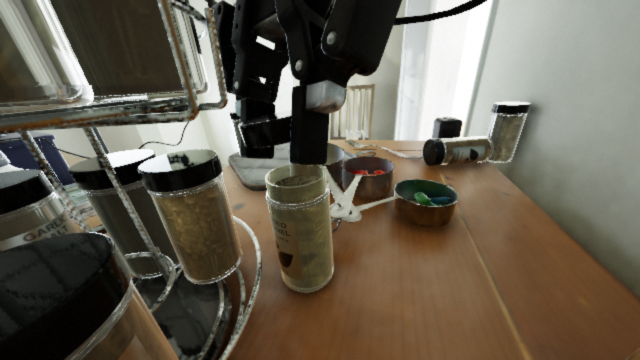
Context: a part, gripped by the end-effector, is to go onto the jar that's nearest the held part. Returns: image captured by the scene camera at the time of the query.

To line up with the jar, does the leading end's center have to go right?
yes
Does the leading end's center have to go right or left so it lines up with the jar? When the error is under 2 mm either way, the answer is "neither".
right
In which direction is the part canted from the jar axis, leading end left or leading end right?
right
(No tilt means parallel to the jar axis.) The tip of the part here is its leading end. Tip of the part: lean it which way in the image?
Left
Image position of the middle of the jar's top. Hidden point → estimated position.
(295, 173)
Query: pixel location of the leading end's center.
(282, 136)
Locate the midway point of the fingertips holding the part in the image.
(279, 162)
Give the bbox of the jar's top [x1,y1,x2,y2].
[265, 162, 325, 187]
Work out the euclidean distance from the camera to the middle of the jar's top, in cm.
14.2 cm
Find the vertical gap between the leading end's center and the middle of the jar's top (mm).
25.7 mm
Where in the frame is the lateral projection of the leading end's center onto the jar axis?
(290, 135)
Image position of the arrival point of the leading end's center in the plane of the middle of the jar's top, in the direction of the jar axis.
(288, 175)
